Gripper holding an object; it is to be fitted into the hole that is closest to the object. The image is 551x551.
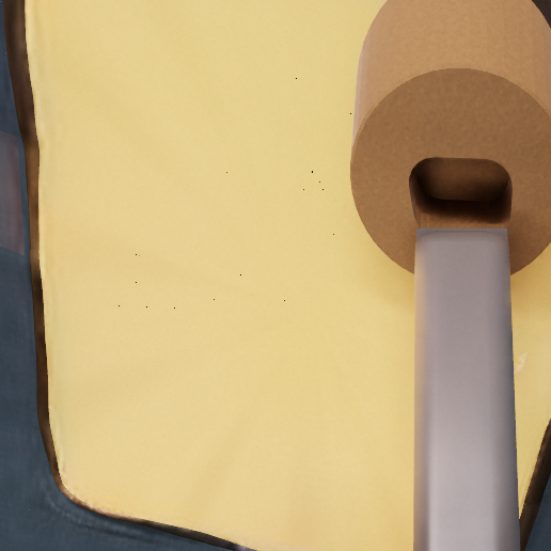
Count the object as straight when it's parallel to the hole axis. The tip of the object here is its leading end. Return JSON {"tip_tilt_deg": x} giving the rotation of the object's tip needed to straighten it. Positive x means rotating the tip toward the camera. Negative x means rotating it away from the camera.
{"tip_tilt_deg": -3.3}
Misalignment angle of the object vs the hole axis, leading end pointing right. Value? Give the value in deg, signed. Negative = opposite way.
-0.9
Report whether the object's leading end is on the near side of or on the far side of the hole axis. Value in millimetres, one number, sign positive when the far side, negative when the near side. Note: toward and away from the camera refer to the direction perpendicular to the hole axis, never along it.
10.2
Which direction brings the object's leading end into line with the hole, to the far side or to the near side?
near side
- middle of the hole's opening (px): (461, 202)
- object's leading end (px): (462, 227)
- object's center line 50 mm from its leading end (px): (464, 341)
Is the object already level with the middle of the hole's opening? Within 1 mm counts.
yes
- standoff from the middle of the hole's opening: 0.4 mm
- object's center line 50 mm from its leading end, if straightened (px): (462, 336)
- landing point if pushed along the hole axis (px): (462, 227)
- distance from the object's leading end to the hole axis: 10.2 mm
